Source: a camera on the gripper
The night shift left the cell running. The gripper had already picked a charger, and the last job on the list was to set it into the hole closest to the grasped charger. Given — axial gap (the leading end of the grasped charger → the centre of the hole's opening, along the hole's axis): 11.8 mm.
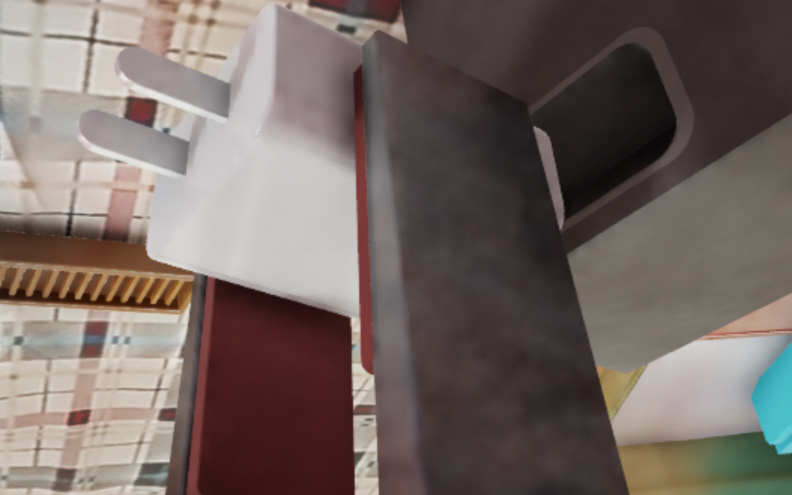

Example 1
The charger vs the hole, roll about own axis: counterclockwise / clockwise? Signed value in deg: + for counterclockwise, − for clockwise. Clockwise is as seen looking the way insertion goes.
-1
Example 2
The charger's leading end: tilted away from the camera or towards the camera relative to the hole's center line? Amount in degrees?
towards, 6°
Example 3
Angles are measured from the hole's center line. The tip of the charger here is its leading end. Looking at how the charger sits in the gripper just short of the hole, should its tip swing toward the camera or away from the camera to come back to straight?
Its tip should swing 6° away from the camera.
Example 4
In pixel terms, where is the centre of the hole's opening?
(566, 151)
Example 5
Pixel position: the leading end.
(477, 237)
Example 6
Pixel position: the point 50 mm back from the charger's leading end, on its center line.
(175, 123)
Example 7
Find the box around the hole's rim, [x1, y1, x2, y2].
[473, 29, 686, 265]
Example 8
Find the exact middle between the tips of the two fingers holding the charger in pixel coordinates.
(351, 181)
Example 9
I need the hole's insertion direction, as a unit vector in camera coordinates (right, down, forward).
[0.76, 0.29, 0.58]
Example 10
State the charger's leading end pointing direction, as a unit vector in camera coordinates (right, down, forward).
[0.82, 0.31, 0.49]
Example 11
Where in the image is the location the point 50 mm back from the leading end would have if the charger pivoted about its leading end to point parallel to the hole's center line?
(187, 129)
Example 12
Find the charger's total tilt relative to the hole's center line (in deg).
6°
